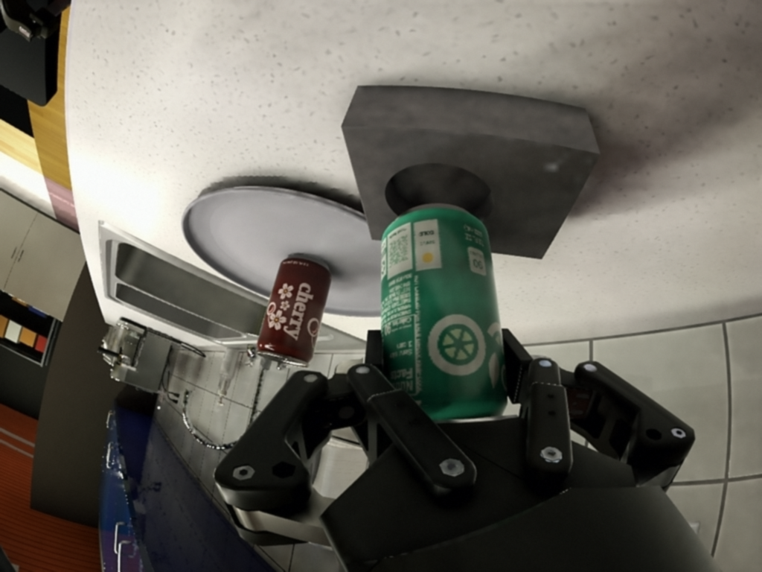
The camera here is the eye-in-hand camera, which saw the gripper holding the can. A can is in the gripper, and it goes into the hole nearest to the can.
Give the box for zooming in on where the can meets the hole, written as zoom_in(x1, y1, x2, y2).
zoom_in(220, 0, 620, 400)
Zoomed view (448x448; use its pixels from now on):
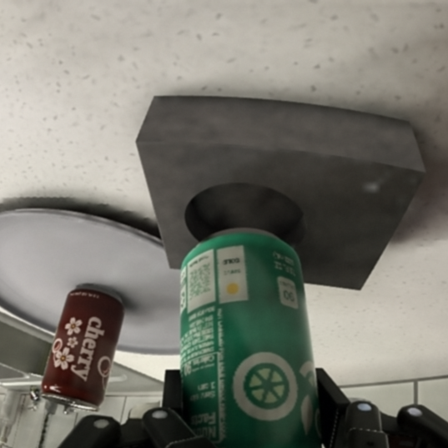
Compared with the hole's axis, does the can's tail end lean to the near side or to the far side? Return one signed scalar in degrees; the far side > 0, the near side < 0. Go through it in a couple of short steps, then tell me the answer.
If it were straight, the can would be seen about 57° from end-on
It's seen about 56° from end-on
Its tail end leans 57 - 56 = 1° to the near side, so its leading end points to the far side
Answer: -1
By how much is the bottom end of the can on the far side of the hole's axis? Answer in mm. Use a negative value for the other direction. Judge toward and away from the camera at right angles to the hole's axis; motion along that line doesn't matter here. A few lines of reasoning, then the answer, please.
Leading end at [239, 255], hole at [245, 225]
Gap along the axis ≈ 9.0 mm
Pushed straight in, it lands at [241, 241]
Its miss has a component of 15.9 px to the far side
Scale that way ≈ 1.21 px/mm
Offset = 15.9 / 1.21 = 13.1 mm
Answer: 13.1
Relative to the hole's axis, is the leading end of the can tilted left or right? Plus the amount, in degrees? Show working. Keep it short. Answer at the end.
Leading end at [239, 255]
50 mm back along its center line: [246, 352]
If it were straight, that would be at [226, 352]
The difference has a component of 19.6 px right
At about 2.3 px/mm, that's 19.6 / 2.3 = 8.5 mm
Its tail end leans asin(8.5 / 50) = 10° that way, so its leading end points left
Answer: 10° left
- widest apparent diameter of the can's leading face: 96 px
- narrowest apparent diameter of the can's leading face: 54 px
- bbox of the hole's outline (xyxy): [185, 182, 306, 258]
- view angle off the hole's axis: 52°
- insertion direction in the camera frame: [0.18, -0.91, 0.38]
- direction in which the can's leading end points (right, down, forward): [0.01, -0.91, 0.41]
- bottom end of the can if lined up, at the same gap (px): [243, 240]
